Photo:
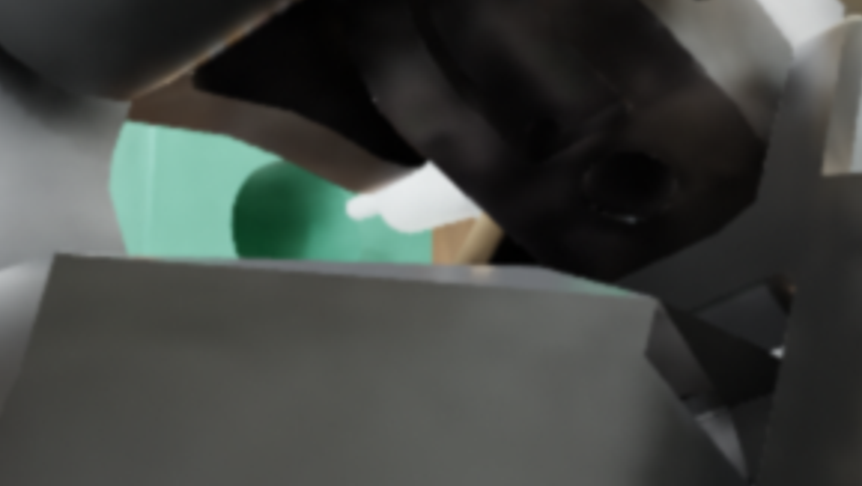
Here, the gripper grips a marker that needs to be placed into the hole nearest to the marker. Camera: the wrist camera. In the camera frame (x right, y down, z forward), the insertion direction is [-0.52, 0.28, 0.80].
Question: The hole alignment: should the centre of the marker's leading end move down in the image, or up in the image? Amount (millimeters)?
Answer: 0.0 mm
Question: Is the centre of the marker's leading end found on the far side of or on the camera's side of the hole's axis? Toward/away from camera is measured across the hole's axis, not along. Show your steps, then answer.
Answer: Leading end at [351, 210], hole at [297, 234]
Gap along the axis ≈ 5.4 mm
Pushed straight in, it lands at [323, 222]
Its miss has a component of 28.4 px away from the camera
Scale that way ≈ 7.19 px/mm
Offset = 28.4 / 7.19 = 3.9 mm
=> Far side
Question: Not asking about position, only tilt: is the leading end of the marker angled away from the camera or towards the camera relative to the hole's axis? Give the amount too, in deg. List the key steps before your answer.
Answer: If it were straight, the marker would be seen about 39° from end-on
It's seen about 36° from end-on
Its rear end leans 39 - 36 = 3° towards the camera, so its leading end points away from the camera
=> 3° away
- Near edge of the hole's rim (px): [238, 259]
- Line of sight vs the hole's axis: 37°
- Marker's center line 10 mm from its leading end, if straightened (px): [405, 186]
